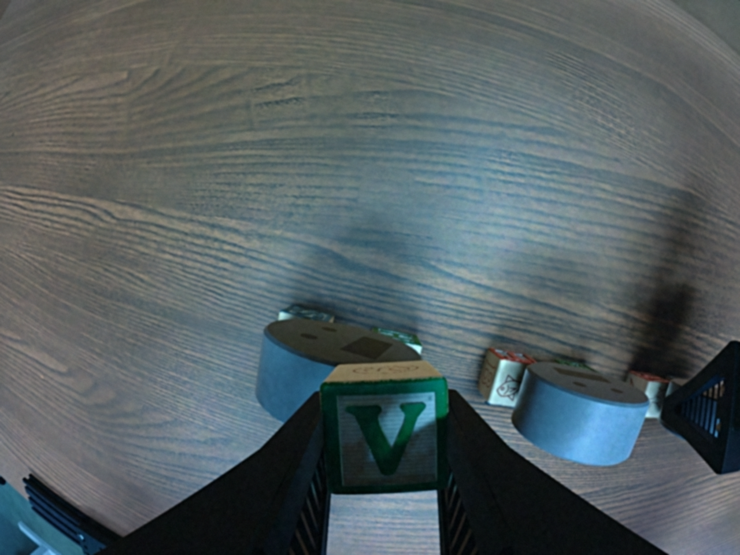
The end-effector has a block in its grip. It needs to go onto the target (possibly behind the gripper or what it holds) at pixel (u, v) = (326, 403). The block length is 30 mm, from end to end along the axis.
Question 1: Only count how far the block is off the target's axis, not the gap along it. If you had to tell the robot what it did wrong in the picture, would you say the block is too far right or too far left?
I'd say it's too far right.
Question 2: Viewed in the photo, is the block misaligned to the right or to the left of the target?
Right
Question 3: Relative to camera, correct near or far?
Far
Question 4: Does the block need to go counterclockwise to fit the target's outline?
No
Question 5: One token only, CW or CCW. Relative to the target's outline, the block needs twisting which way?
CW
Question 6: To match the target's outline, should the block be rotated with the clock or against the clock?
with
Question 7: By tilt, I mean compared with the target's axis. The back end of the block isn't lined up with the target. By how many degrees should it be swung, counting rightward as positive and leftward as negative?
+2°
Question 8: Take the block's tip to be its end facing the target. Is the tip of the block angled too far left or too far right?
Too far right
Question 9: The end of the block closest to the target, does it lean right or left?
It leans right.
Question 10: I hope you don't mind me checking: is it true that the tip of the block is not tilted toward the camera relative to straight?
Yes
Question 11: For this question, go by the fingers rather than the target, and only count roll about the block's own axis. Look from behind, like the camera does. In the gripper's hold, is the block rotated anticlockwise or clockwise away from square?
It's rotated anticlockwise by 2 degrees.
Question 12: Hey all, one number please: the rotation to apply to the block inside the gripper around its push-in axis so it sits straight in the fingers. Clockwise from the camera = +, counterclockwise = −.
2°
